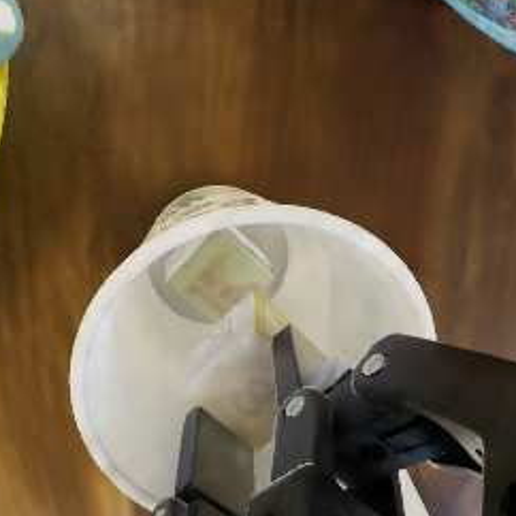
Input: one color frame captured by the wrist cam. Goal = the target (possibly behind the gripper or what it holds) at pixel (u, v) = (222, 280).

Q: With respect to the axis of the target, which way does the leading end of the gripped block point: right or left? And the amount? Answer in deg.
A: right, 9°
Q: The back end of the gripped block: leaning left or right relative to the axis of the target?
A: left
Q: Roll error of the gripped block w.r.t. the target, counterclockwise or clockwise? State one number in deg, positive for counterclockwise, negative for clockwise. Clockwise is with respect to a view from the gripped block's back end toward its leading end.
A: 0
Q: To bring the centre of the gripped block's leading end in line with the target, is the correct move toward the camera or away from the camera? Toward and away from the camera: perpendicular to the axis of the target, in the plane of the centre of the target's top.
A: toward
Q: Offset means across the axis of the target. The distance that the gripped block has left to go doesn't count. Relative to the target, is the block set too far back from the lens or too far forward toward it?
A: Too far back from the lens, 12.7 mm.
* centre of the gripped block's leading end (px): (254, 347)
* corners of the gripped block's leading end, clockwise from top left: (189, 347), (254, 286), (319, 346), (254, 401)
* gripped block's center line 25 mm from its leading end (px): (255, 389)
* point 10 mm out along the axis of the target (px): (225, 289)
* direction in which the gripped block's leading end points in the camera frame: [-0.06, -0.52, 0.85]
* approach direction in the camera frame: [-0.21, -0.50, 0.84]
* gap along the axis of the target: 32.9 mm
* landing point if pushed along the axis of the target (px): (240, 308)
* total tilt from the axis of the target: 9°
